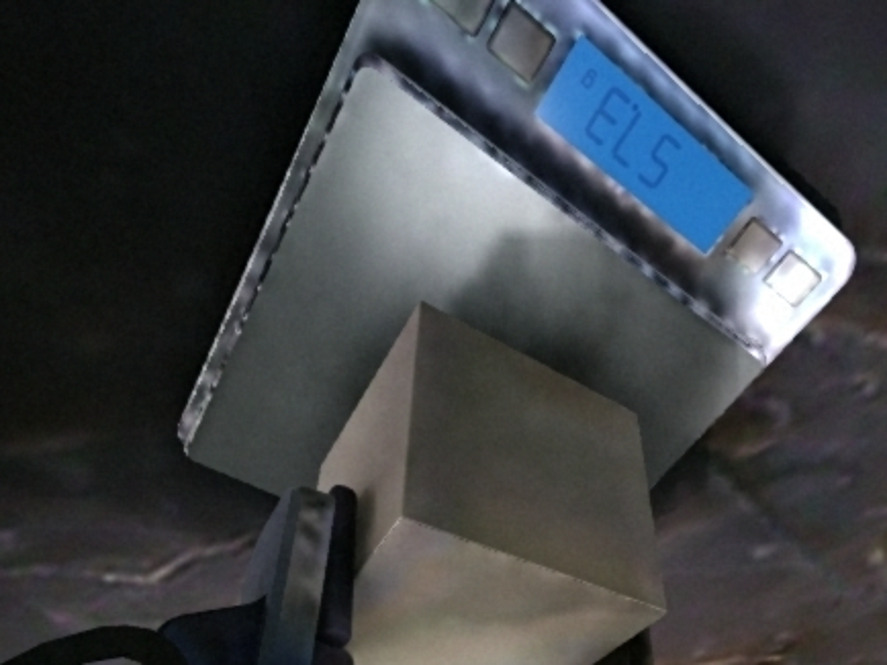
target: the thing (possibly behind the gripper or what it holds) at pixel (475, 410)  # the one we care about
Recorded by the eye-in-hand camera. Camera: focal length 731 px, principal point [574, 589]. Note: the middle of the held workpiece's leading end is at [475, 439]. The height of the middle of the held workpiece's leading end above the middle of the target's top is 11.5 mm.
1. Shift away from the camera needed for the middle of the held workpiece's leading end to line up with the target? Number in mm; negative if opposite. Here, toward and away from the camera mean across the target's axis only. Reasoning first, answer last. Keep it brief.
Leading end at [475, 439], target at [475, 410]
Gap along the axis ≈ 11.5 mm
Pushed straight on, it lands at [475, 410]
Its miss has a component of 0.1 px further from the camera
Scale that way ≈ 3.84 px/mm
Offset = 0.1 / 3.84 = 0.0 mm
Final answer: 0.0

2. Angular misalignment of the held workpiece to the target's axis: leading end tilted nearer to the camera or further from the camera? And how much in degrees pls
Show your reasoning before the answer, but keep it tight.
If it were straight, the held workpiece would be seen about 34° from end-on
It's seen about 45° from end-on
Its back end leans 45 - 34 = 11° further from the camera, so its leading end points nearer to the camera
Final answer: 11 degrees nearer

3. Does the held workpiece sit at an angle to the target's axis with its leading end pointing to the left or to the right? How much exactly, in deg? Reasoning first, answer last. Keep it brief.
Leading end at [475, 439]
50 mm back along its center line: [471, 640]
If it were straight, that would be at [475, 608]
The difference has a component of 4.0 px to the left
At about 5.8 px/mm, that's 4.0 / 5.8 = 0.7 mm
Its back end leans asin(0.7 / 50) = 1° that way, so its leading end points to the right
Final answer: 1 degree right

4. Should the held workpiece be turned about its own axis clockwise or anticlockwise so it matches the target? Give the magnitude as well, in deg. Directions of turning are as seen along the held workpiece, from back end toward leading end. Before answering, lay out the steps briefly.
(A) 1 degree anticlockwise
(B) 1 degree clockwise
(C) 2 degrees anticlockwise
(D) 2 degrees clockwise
Across its leading end, its midline runs from [365, 391] to [569, 481]
Matched to the target, that would run from [366, 388] to [567, 483]
So it's rolled about 2° anticlockwise
Final answer: D

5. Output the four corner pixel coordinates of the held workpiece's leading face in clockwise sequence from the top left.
[420, 298], [637, 412], [513, 537], [320, 465]

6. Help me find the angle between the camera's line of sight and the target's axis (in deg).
32

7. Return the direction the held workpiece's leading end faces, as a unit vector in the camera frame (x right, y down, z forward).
[-0.06, -0.83, 0.55]

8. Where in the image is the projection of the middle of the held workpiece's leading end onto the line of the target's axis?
[475, 439]
